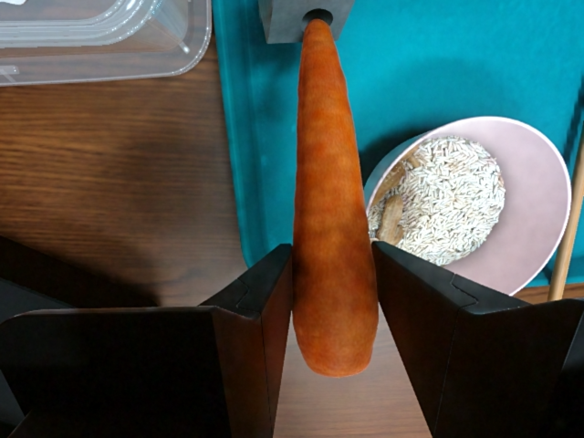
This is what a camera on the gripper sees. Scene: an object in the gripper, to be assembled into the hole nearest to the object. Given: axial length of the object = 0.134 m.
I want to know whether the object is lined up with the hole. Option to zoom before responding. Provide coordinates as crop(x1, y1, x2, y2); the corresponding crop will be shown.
crop(240, 0, 380, 140)
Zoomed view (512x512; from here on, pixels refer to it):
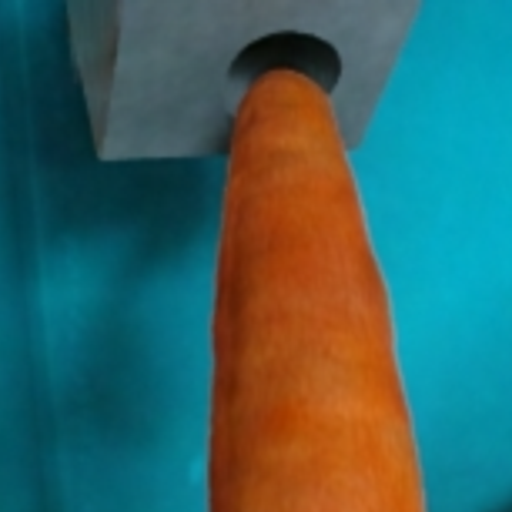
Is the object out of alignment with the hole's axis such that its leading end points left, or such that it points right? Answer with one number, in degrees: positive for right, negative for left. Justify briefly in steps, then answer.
Leading end at [280, 80]
30 mm back along its center line: [296, 333]
If it were straight, that would be at [340, 328]
The difference has a component of 44.0 px left
At about 9.77 px/mm, that's 44.0 / 9.77 = 4.5 mm
Its back end leans asin(4.5 / 30) = 9° that way, so its leading end points right
Final answer: 9
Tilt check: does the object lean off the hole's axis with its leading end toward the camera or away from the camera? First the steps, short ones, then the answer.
If it were straight, the object would be seen about 50° from end-on
It's seen about 48° from end-on
Its back end leans 50 - 48 = 2° toward the camera, so its leading end points away from the camera
Final answer: away
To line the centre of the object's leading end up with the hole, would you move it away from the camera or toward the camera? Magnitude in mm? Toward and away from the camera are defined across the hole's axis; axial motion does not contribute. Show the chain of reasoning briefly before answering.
Leading end at [280, 80], hole at [281, 79]
Gap along the axis ≈ 2.1 mm
Pushed straight in, it lands at [276, 63]
Its miss has a component of 16.9 px toward the camera
Scale that way ≈ 6.8 px/mm
Offset = 16.9 / 6.8 = 2.5 mm
Final answer: away, 2.5 mm
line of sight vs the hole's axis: 50°
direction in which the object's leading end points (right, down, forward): [-0.04, -0.99, 0.16]
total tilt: 9°
